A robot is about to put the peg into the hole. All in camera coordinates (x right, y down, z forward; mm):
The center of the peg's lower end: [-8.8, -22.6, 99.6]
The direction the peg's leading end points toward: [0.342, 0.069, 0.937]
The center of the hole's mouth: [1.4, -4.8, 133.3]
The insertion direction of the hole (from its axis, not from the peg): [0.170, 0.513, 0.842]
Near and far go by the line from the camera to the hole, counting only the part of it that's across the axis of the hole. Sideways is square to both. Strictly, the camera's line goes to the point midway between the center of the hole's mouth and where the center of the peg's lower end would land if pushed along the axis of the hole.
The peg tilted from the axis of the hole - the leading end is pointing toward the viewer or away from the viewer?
away
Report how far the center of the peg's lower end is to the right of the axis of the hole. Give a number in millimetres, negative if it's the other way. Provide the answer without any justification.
-4.1
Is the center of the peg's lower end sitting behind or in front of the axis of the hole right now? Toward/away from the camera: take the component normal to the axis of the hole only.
in front
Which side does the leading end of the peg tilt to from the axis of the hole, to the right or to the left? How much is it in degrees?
right, 17.4°
